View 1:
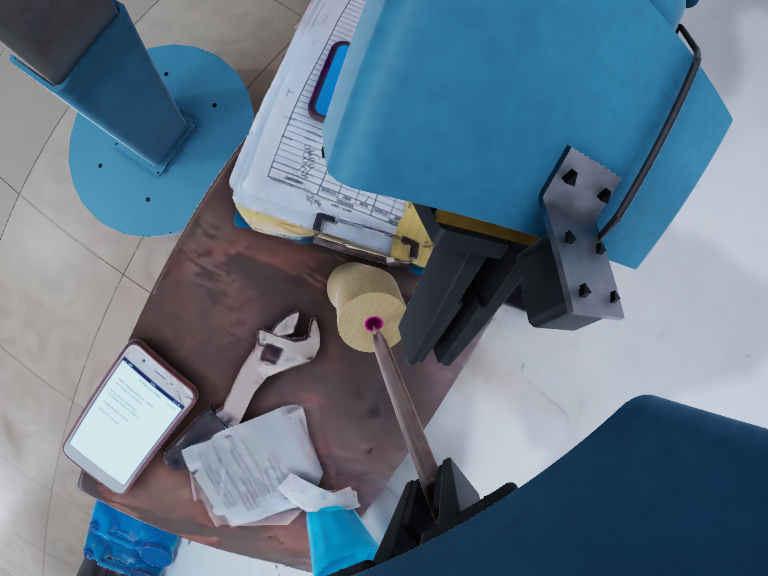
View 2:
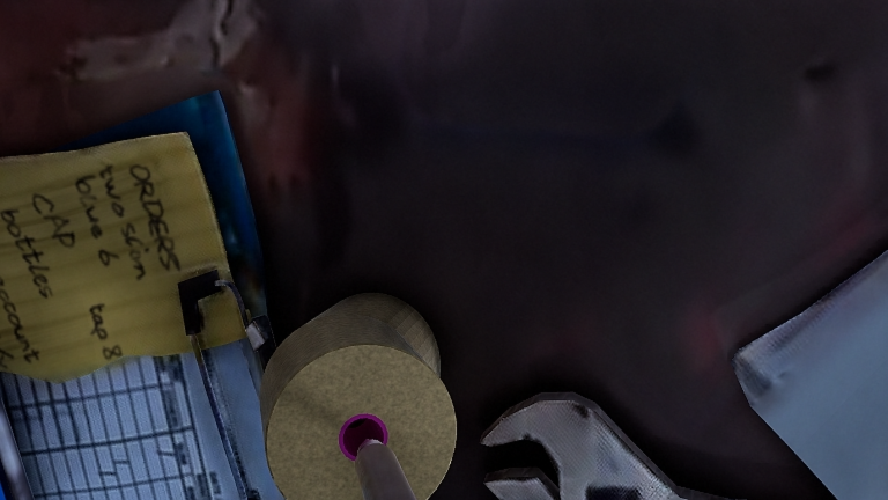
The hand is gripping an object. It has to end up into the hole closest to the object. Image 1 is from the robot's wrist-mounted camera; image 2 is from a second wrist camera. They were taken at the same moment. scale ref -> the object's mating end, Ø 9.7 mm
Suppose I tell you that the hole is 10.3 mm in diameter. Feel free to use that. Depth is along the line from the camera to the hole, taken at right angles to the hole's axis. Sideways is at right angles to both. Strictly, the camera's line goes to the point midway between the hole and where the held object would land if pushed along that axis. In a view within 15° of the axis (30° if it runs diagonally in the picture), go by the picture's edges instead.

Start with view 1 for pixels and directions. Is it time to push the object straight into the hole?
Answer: No. Swing the object's tail end 4° left, pivoting on its leading end. Then guide it straight in.
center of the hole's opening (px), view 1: (373, 324)
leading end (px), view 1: (373, 326)
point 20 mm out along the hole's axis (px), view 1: (377, 341)
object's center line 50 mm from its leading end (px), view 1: (391, 374)
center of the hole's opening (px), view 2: (363, 438)
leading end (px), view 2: (366, 440)
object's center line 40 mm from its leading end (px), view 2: (386, 490)
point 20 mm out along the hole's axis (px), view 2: (375, 465)
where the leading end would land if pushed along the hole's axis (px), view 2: (365, 438)
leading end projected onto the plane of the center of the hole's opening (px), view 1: (373, 324)
